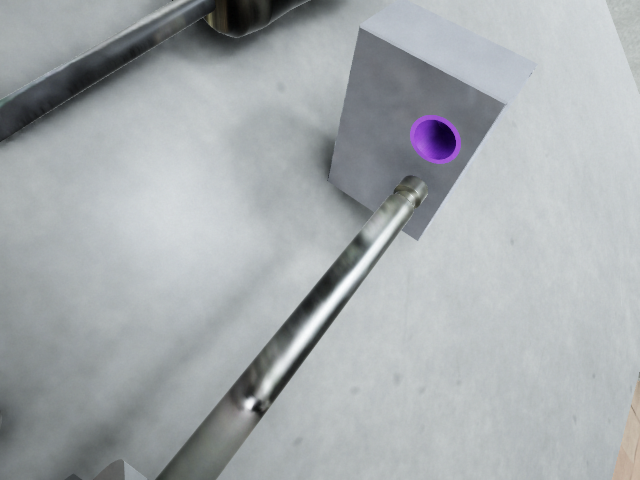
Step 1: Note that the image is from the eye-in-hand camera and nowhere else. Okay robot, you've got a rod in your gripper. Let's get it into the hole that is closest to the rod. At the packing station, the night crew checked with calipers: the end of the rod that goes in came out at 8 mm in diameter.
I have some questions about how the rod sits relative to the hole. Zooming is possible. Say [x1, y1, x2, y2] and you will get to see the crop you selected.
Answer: [290, 40, 500, 250]
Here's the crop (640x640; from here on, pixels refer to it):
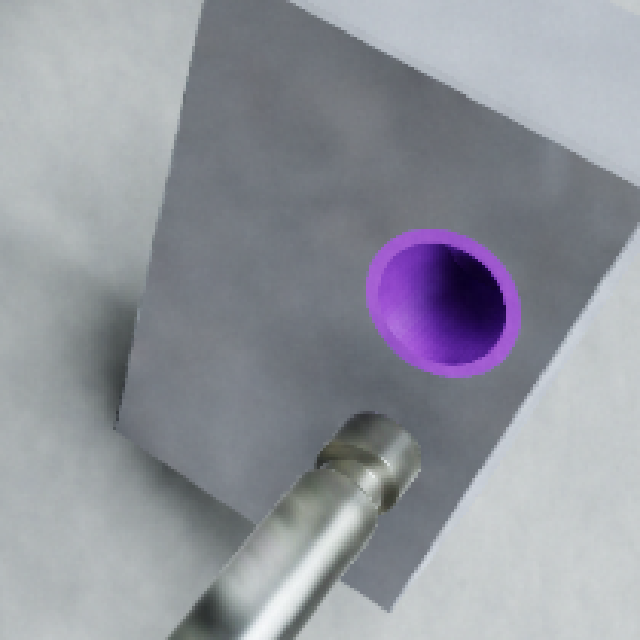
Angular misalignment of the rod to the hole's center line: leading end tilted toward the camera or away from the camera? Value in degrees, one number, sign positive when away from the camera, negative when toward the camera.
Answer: 0
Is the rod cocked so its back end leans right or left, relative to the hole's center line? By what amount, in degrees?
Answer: 2 deg right
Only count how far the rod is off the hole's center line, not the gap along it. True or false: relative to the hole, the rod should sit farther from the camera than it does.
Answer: False
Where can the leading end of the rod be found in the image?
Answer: (380, 447)
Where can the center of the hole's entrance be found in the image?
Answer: (440, 305)
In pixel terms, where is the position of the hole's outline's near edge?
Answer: (478, 260)
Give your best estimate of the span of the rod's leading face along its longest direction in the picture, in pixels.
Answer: 90
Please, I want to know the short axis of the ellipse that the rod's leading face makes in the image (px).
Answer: 64
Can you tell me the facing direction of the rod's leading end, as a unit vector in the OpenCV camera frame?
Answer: [0.58, -0.65, 0.49]
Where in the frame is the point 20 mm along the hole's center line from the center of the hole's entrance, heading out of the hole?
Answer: (322, 436)
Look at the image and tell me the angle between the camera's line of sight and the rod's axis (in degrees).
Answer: 46
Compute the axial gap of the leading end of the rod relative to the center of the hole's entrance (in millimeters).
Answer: 8
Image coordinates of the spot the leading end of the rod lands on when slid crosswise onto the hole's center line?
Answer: (394, 356)
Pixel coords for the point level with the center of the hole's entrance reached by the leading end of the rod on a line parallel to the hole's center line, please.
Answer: (423, 397)
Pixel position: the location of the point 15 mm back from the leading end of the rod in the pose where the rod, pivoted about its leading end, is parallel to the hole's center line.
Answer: (293, 550)
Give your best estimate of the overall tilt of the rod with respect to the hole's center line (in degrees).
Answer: 2
